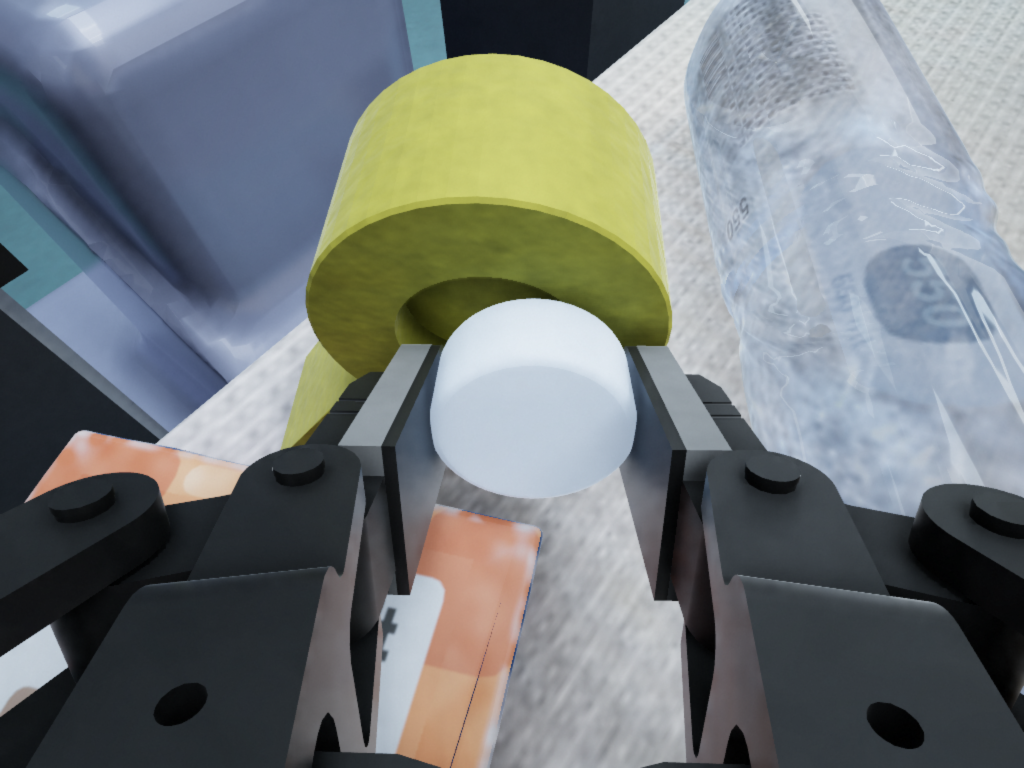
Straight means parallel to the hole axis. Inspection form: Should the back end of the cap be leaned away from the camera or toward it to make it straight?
The back end should be leaned 17° away from the camera.

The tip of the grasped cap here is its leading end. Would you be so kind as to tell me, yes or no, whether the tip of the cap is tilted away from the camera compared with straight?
Yes

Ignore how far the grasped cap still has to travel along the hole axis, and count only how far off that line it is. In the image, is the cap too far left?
No

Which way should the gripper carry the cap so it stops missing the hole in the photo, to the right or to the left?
It should carry it to the left.
